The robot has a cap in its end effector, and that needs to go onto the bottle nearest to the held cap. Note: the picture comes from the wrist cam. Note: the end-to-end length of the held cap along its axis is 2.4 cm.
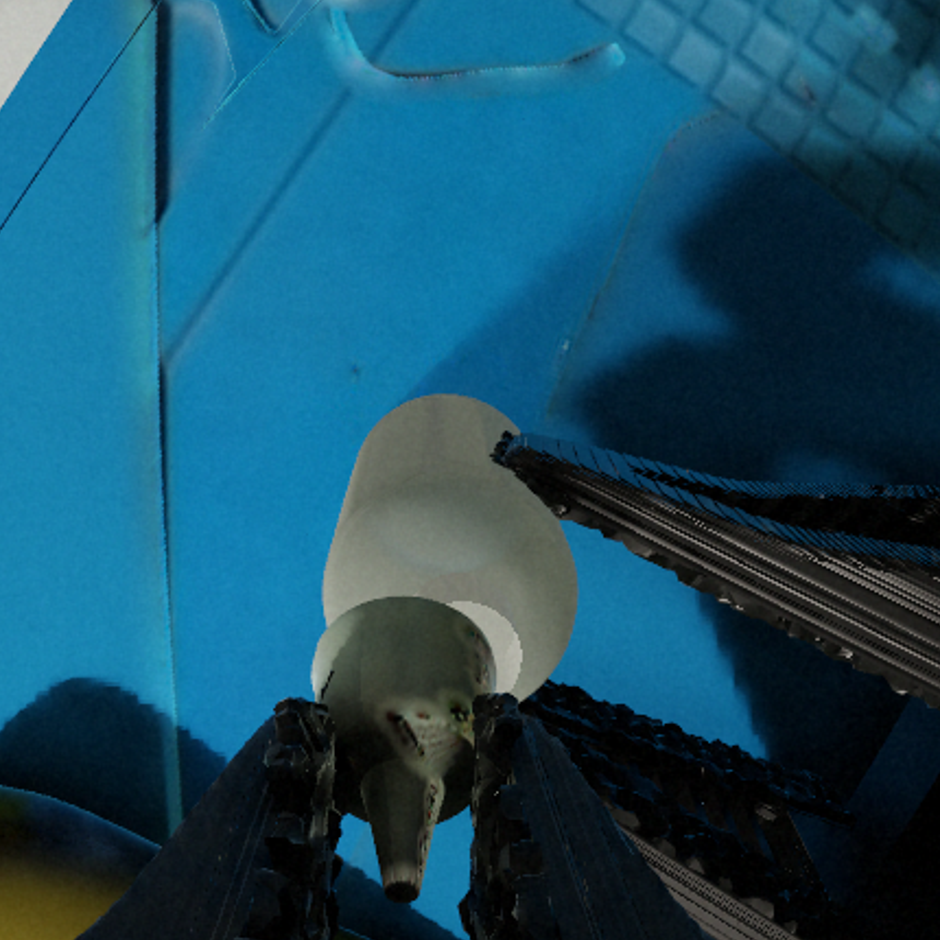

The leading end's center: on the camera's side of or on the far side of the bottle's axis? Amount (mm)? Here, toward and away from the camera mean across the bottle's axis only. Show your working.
Leading end at [404, 668], bottle at [461, 658]
Gap along the axis ≈ 10.9 mm
Pushed straight on, it lands at [406, 625]
Its miss has a component of 34.2 px towards the camera
Scale that way ≈ 10.54 px/mm
Offset = 34.2 / 10.54 = 3.2 mm
Final answer: Camera's side, 3.2 mm

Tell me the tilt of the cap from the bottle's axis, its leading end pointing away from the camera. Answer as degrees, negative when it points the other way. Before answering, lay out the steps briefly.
If it were straight, the cap would be seen about 20° from end-on
It's seen about 40° from end-on
Its rear end leans 40 - 20 = 20° away from the camera, so its leading end points towards the camera
Final answer: -20
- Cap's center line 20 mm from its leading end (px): [401, 850]
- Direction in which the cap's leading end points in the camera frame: [0.00, -0.45, 0.89]
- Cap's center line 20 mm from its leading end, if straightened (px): [400, 771]
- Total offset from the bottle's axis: 5.9 mm
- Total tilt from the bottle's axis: 20°
